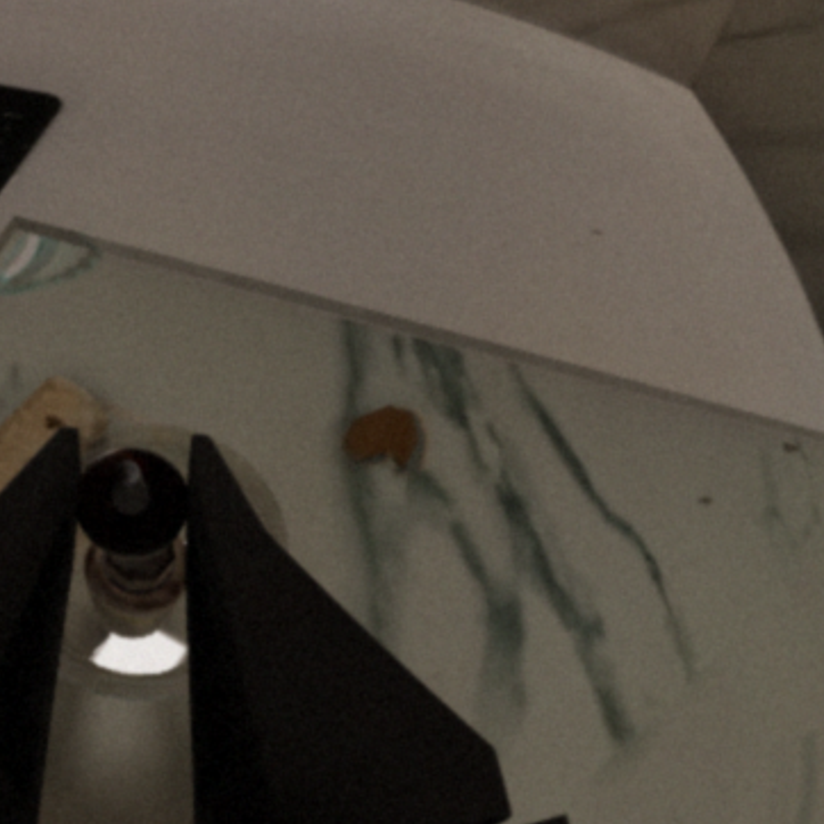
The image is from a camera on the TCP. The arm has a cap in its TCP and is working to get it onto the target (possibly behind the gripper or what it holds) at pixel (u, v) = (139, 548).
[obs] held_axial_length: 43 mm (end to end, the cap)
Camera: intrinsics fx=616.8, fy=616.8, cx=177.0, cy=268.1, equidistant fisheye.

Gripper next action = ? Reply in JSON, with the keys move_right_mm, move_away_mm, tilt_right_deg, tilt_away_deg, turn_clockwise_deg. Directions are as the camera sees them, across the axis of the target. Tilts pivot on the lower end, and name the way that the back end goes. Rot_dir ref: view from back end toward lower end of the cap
{"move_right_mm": 1.9, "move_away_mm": -4.0, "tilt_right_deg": 1, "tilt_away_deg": 11, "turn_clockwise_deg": 0}
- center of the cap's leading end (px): x=132, y=510
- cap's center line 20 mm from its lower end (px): x=130, y=496
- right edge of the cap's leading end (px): x=184, y=513
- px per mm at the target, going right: 4.6
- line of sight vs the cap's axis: 7°
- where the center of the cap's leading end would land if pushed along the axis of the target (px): x=132, y=530
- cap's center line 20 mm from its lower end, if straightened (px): x=134, y=474
